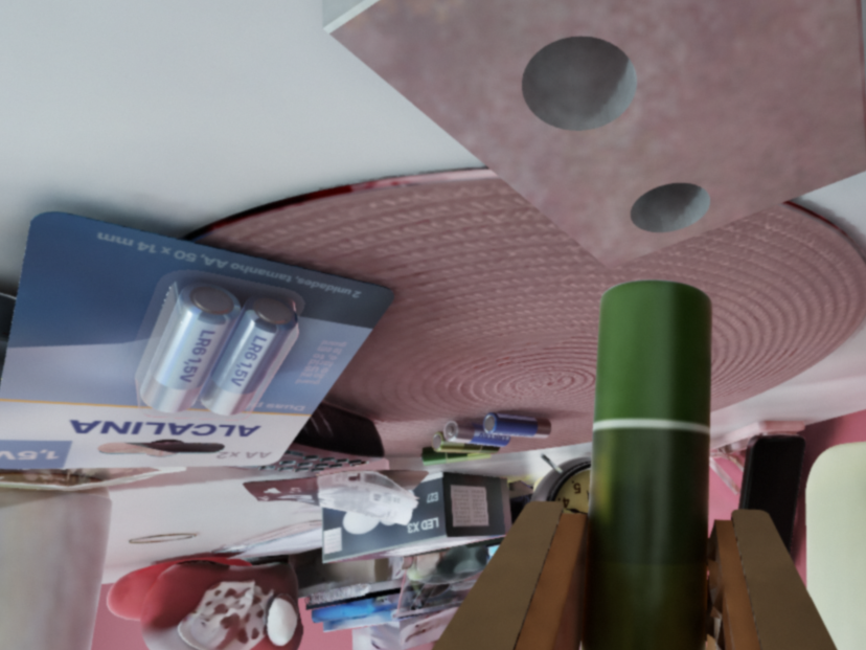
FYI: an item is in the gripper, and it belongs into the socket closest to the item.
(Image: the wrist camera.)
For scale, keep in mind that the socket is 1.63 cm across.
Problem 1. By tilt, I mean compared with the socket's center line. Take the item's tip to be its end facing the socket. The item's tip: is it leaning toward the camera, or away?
toward

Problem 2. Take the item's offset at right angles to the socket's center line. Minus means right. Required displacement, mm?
5.3 mm

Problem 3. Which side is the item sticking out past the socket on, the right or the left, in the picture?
right

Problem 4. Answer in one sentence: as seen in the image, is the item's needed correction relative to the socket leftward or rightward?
Its needed correction is leftward.

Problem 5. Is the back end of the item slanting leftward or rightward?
It slants leftward.

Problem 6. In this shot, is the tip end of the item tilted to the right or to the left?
It's tilted to the right.
